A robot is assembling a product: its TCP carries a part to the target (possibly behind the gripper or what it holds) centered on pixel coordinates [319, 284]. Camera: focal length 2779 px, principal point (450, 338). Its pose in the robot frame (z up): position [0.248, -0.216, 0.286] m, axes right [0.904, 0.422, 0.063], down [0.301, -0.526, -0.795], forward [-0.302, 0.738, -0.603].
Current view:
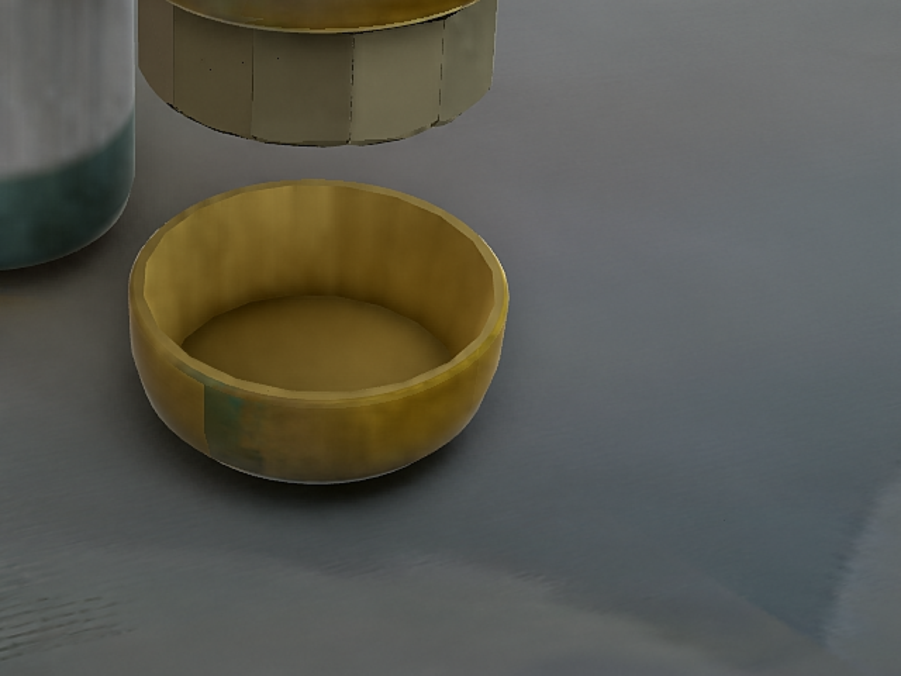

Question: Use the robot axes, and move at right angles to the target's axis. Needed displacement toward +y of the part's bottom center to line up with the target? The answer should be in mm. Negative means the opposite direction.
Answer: -2.2
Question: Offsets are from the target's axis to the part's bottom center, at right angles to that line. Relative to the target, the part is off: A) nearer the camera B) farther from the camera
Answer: B
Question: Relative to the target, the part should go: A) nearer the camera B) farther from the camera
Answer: A
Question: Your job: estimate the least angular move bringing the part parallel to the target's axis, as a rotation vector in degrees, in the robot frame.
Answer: [6, 3, 0]
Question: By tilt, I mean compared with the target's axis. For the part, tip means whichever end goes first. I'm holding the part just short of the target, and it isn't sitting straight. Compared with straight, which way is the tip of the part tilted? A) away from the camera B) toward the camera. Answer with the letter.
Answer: B
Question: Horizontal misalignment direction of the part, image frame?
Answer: left
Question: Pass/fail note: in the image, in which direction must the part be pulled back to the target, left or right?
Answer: Right
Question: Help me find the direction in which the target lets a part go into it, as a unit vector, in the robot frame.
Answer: [0.00, 0.00, -1.00]
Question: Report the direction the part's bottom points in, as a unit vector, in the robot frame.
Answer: [0.06, -0.10, -0.99]
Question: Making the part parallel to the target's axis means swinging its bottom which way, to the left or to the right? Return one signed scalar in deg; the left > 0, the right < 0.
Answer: 1
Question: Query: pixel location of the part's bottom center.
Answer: (318, 72)
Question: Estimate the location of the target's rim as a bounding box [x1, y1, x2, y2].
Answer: [144, 185, 494, 392]
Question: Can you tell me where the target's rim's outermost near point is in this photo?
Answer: (315, 393)
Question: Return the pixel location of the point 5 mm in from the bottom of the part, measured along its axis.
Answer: (319, 42)
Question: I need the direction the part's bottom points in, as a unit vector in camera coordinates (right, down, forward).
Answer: [-0.05, 0.86, 0.50]
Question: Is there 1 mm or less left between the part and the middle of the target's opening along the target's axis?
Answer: no
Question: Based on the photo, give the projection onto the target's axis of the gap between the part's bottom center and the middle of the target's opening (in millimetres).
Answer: 37.7
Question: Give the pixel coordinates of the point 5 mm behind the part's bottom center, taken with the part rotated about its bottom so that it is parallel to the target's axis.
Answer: (319, 44)
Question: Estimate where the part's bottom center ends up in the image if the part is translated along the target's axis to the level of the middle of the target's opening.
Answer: (310, 271)
